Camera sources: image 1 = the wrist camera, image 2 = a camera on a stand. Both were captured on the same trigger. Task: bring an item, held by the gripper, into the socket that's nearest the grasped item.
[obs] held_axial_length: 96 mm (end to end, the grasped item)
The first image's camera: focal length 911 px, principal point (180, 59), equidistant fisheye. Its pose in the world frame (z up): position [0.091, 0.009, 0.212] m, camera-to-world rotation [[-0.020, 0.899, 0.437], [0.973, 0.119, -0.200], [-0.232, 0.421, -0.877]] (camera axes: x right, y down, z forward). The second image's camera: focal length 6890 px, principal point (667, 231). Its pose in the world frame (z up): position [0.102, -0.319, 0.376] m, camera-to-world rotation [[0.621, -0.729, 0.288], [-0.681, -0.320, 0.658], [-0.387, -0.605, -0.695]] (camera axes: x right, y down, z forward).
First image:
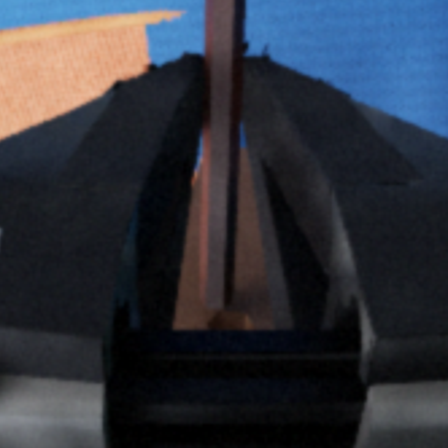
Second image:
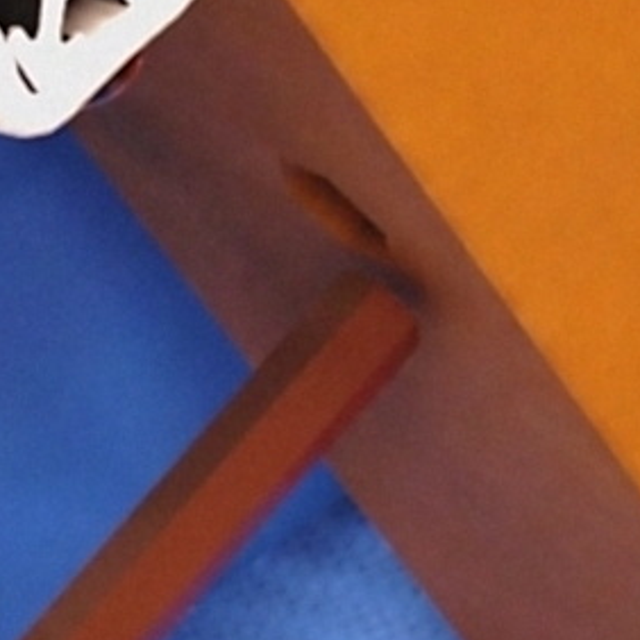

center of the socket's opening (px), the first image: (230, 326)
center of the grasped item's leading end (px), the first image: (216, 300)
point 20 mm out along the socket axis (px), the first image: (236, 250)
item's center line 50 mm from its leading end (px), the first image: (224, 90)
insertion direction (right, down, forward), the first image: [-0.02, 0.90, 0.44]
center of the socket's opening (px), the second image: (335, 212)
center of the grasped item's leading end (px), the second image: (385, 302)
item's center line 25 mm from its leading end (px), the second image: (135, 587)
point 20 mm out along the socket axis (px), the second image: (136, 440)
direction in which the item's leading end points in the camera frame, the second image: [0.62, -0.72, 0.31]
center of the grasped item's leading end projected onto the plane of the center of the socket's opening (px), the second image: (408, 276)
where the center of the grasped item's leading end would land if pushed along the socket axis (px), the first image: (215, 308)
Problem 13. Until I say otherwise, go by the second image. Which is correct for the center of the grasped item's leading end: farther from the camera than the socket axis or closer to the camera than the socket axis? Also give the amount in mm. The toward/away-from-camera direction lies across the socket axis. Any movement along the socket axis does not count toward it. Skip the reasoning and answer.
farther, 0.4 mm
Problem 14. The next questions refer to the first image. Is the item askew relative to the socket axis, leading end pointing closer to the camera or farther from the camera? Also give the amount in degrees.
farther, 1°
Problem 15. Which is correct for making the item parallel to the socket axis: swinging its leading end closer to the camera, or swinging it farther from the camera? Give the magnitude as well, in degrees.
closer, 1°
